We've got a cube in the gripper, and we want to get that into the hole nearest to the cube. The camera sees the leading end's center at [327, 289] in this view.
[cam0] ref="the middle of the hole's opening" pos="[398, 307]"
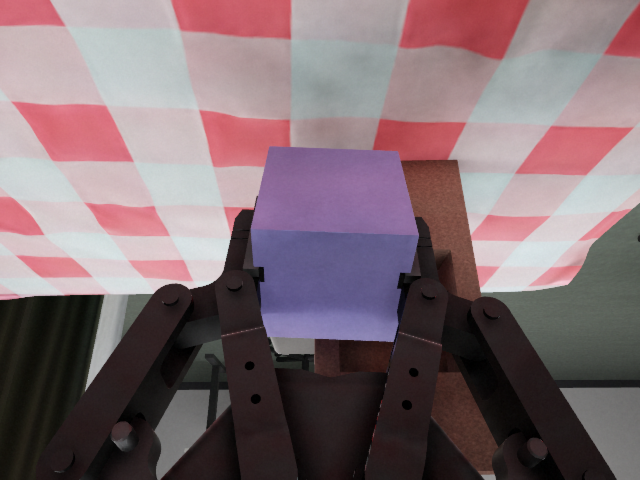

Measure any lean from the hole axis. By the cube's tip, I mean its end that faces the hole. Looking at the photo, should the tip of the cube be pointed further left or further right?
It should be pointed further left.
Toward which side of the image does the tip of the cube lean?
Right
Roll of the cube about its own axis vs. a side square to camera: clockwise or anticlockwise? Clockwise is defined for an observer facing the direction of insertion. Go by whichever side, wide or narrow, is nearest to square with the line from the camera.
anticlockwise
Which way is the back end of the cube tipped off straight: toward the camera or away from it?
The back end is tipped away from the camera.
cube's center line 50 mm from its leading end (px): [334, 186]
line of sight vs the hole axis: 21 deg
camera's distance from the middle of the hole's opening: 20.7 cm
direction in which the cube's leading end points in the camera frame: [-0.04, 0.78, 0.63]
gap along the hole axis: 14.6 mm
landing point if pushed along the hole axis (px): [326, 301]
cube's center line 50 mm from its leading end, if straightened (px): [331, 233]
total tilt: 24 deg
